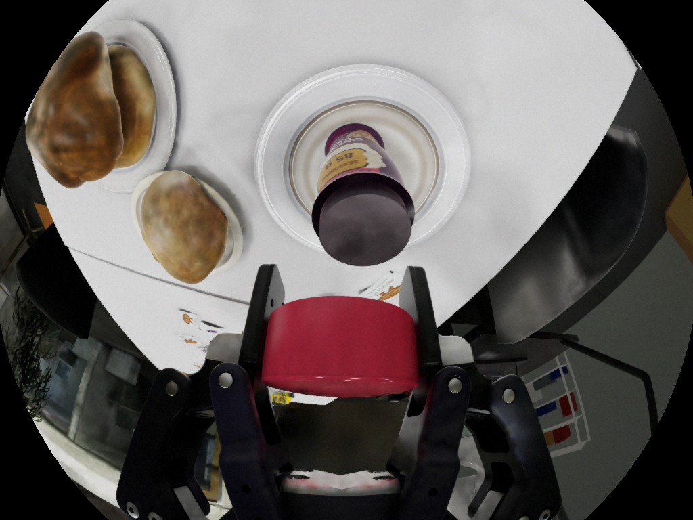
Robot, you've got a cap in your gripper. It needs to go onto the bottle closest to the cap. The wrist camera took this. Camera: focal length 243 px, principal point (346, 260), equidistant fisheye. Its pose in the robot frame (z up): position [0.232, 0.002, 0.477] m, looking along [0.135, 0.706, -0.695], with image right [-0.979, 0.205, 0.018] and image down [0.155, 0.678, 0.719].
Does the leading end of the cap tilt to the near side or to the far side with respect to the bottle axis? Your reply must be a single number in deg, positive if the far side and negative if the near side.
-7
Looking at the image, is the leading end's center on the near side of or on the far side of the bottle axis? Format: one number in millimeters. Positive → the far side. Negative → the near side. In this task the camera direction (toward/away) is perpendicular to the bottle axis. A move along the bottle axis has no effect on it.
4.5
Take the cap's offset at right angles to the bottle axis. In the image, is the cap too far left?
Yes
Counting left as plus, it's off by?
11.5 mm
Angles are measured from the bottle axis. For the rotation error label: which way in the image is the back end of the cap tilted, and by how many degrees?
Left, 2°
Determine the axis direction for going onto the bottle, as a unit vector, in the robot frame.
[0.00, 0.00, -1.00]
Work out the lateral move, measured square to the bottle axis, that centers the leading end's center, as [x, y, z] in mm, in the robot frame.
[-12.0, -2.8, 0.0]
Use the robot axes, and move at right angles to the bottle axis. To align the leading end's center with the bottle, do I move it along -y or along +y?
-y
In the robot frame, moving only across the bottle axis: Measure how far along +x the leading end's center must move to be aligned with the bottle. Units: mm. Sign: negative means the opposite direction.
-12.0
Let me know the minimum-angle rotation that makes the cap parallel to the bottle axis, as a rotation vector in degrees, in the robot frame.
[7, -3, 0]
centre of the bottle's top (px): (365, 234)
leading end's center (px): (341, 329)
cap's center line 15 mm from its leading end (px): (340, 371)
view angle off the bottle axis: 40°
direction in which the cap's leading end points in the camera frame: [0.01, -0.80, 0.60]
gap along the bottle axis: 43.6 mm
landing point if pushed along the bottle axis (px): (340, 243)
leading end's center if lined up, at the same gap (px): (374, 320)
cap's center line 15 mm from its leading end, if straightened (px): (341, 370)
